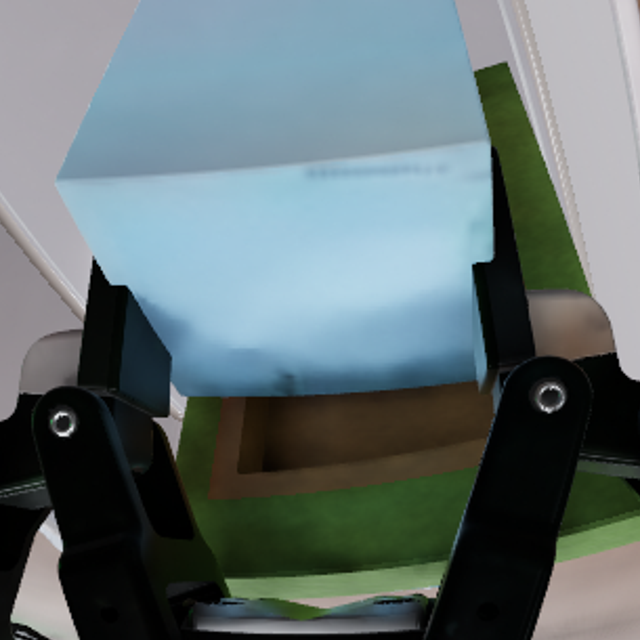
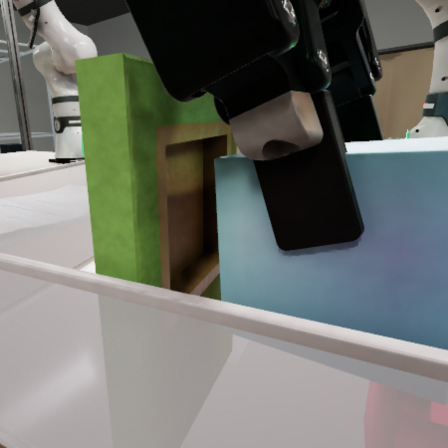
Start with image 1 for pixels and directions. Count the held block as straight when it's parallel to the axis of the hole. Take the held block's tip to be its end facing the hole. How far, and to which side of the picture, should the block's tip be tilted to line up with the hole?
8° to the right
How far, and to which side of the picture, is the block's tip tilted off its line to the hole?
8° to the left
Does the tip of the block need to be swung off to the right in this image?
Yes.
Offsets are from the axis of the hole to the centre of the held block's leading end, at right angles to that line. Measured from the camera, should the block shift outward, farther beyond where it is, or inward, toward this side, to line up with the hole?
Inward
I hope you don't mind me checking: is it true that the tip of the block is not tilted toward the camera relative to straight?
Yes
